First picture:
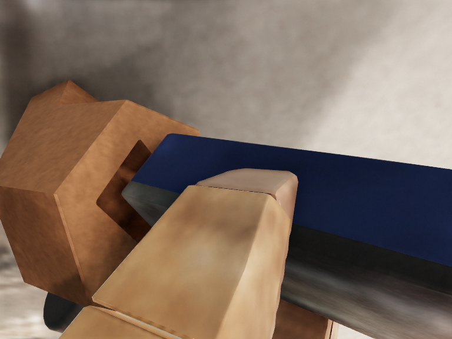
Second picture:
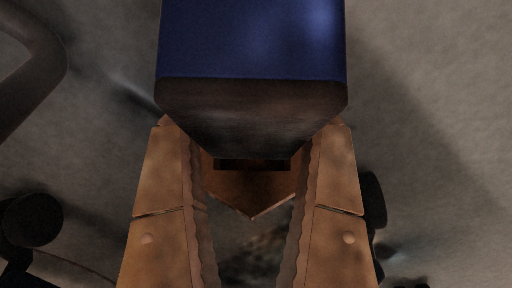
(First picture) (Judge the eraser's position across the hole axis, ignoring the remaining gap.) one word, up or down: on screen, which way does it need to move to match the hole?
down
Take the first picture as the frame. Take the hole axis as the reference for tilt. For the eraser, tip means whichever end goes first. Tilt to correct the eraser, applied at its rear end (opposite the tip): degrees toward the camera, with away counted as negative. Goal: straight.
-3°
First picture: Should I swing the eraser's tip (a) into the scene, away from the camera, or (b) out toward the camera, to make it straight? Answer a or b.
b
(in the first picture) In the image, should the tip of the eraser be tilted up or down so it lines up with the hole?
down
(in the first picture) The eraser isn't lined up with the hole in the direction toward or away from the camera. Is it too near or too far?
Too far
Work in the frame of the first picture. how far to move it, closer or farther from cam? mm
closer, 2.3 mm
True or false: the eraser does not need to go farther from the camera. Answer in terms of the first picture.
True
